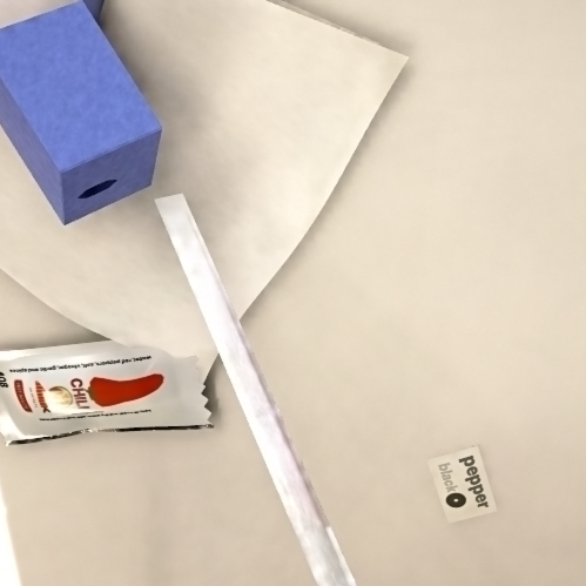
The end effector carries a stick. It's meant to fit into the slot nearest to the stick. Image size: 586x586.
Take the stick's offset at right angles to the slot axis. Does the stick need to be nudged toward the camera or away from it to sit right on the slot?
Toward it
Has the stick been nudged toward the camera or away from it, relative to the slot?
Away from it
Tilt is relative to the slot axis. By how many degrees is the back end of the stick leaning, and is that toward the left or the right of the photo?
8°, toward the left.
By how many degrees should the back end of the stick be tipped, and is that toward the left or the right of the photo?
8°, toward the right.
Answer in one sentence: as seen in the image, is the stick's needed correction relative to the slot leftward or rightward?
Its needed correction is leftward.
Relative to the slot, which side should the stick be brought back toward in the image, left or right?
Left
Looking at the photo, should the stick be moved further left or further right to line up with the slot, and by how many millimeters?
Further left, 16 mm
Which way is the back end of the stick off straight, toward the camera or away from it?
Toward the camera, by 20°.
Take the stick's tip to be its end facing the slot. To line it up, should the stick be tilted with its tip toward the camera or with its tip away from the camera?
Tilt it 20° with its tip toward the camera.
